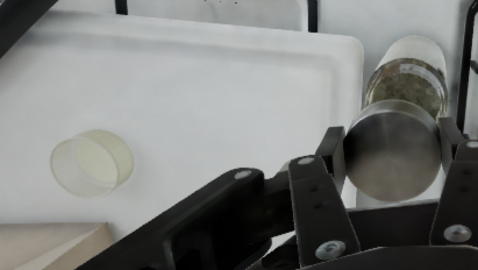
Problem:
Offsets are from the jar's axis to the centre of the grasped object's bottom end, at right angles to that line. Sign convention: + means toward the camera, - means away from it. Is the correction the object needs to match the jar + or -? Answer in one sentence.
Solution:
The correction is +.

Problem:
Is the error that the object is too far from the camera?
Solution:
Yes

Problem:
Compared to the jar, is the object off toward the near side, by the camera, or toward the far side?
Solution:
Toward the far side, 17.2 mm.
